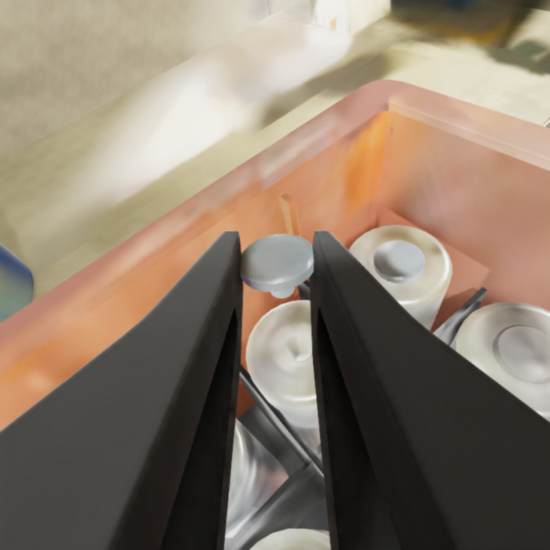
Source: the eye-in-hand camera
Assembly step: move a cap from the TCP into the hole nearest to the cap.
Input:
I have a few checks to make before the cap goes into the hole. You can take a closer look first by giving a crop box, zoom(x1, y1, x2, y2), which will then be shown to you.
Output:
zoom(190, 220, 390, 420)
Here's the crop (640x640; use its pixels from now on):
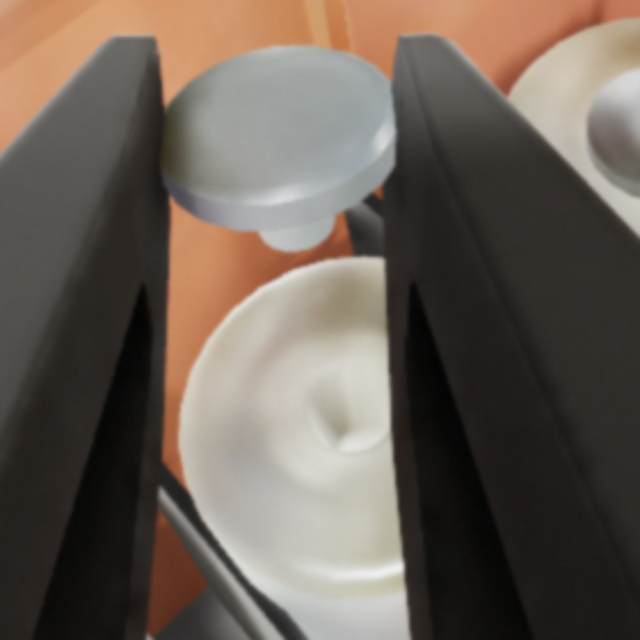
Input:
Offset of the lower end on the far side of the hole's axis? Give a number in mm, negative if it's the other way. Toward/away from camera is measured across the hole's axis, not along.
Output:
-1.7
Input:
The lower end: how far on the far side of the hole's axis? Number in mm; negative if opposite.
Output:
-1.7
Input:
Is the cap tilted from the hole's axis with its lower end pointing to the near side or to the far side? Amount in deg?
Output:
Near side, 13 degrees
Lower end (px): [296, 224]
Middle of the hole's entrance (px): [350, 406]
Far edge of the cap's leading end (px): [289, 199]
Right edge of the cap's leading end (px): [335, 215]
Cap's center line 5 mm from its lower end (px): [285, 168]
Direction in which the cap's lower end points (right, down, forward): [0.16, 0.75, 0.65]
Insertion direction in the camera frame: [0.16, 0.57, 0.81]
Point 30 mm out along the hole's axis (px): [304, 233]
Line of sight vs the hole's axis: 25 degrees
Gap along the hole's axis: 34.0 mm
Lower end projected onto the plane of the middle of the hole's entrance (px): [351, 425]
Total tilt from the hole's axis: 14 degrees
